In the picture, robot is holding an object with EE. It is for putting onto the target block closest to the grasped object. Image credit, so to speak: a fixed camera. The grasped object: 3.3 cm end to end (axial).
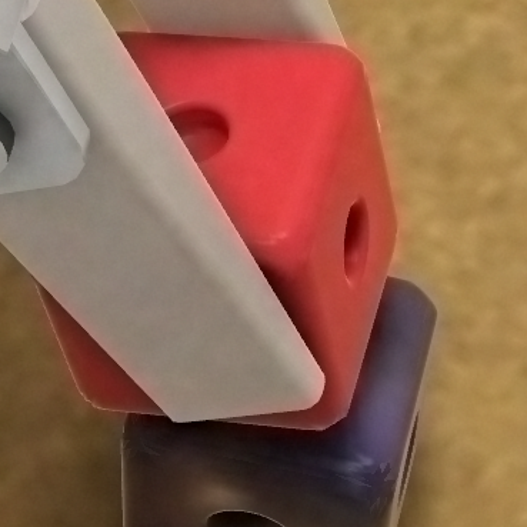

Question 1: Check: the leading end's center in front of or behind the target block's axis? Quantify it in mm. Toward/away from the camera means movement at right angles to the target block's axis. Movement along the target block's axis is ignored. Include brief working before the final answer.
Leading end at [246, 320], target block at [285, 353]
Gap along the axis ≈ 6.4 mm
Pushed straight on, it lands at [244, 352]
Its miss has a component of 1.2 px toward the viewer
Scale that way ≈ 6.44 px/mm
Offset = 1.2 / 6.44 = 0.2 mm
Answer: In front, 0.2 mm
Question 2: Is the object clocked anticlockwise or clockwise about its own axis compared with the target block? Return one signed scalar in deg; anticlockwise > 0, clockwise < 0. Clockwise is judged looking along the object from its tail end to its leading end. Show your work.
Across its leading end, its midline runs from [120, 309] to [374, 332]
Matched to the target block, that would run from [119, 311] to [375, 329]
So it's rolled about 1° clockwise
Answer: -1
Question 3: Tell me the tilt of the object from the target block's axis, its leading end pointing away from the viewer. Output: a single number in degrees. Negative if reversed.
-1
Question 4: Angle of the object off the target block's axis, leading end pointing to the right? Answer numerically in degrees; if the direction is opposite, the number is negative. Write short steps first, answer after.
Leading end at [246, 320]
30 mm back along its center line: [195, 152]
If it were straight, that would be at [252, 157]
The difference has a component of 58.1 px to the left
At about 8.98 px/mm, that's 58.1 / 8.98 = 6.5 mm
Its tail end leans asin(6.5 / 30) = 13° that way, so its leading end points to the right
Answer: 13
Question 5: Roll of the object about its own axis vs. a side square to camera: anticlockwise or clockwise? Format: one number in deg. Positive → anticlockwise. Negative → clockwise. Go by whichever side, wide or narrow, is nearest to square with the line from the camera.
-28
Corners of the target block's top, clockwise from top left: [188, 228], [438, 279], [388, 486], [121, 431]
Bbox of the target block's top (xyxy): [121, 228, 438, 486]
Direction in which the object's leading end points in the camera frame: [0.13, 0.59, 0.80]
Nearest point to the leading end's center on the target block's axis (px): [287, 321]
